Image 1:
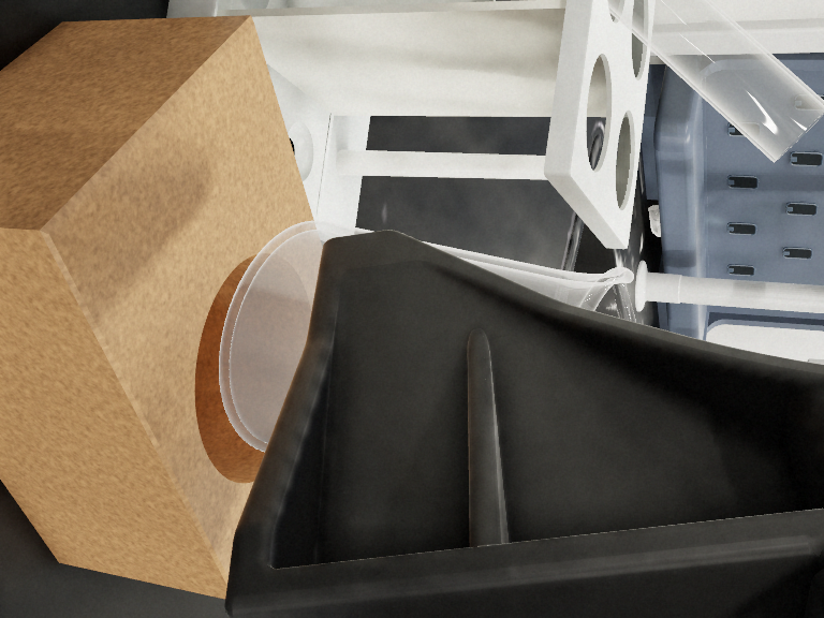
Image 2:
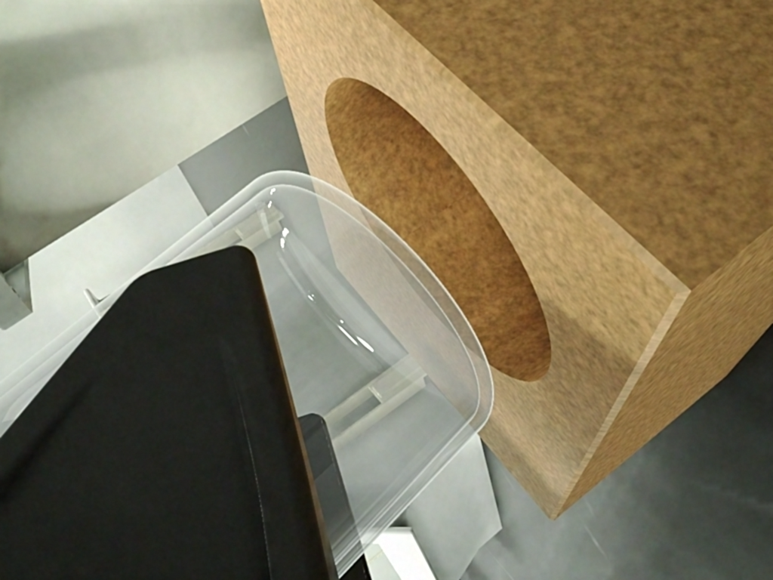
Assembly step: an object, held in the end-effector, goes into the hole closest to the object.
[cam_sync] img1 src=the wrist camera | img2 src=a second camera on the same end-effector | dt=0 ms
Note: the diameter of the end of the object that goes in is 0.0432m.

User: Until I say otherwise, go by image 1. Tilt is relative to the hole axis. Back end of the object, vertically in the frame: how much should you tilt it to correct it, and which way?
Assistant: 8°, up
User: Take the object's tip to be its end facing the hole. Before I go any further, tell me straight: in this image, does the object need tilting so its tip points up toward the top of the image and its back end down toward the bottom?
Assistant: No
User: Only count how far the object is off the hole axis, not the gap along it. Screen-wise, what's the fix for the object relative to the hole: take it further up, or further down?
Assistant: Take it further down on the screen.
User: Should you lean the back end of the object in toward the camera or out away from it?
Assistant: away
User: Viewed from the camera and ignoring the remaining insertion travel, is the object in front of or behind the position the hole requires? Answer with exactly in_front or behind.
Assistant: in_front
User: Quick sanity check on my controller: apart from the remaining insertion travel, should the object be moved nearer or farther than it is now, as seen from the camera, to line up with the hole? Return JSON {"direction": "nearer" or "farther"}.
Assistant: {"direction": "farther"}
